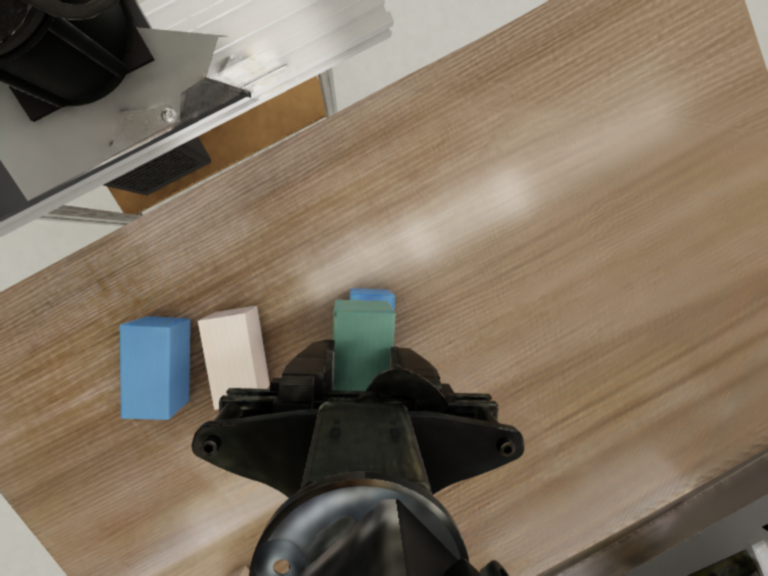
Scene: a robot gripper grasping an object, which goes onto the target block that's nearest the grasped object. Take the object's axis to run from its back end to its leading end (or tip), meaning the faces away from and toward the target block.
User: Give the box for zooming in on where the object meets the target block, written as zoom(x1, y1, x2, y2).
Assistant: zoom(230, 260, 420, 450)
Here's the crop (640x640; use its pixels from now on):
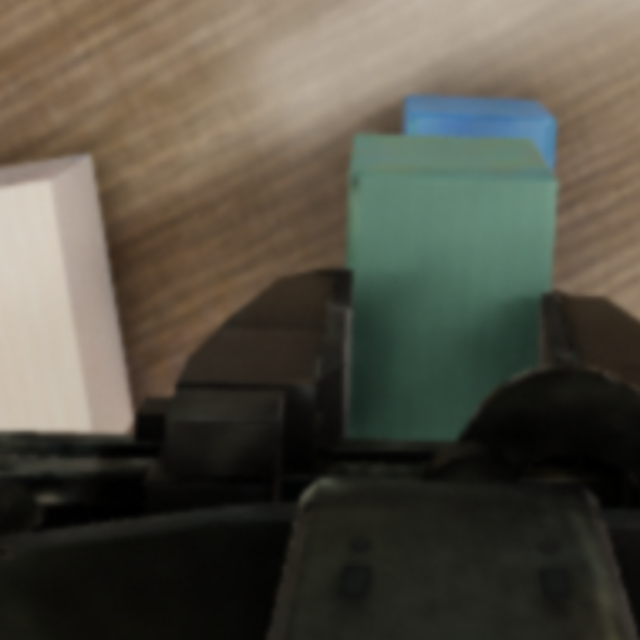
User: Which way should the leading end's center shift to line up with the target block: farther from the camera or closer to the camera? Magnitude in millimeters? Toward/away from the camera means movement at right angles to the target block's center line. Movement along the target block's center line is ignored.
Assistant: 1 mm farther
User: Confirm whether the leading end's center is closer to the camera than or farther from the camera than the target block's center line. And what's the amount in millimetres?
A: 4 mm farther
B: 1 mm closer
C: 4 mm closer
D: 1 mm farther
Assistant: B
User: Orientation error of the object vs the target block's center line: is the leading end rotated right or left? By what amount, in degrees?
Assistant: 0°
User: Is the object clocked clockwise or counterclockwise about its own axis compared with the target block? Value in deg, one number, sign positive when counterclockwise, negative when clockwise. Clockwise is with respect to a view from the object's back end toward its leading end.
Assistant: 0
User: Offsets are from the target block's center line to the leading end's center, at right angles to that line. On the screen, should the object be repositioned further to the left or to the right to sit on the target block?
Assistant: It should be repositioned further to the right.
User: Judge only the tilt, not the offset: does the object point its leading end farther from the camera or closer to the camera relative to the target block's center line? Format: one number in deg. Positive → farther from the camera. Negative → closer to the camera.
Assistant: -2
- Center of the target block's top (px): [473, 268]
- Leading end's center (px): [435, 311]
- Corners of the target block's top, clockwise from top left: [407, 110], [557, 118], [537, 419], [391, 415]
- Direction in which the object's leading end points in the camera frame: [-0.09, -0.16, 0.98]
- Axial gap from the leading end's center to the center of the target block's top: 28 mm
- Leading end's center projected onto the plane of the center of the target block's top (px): [433, 267]
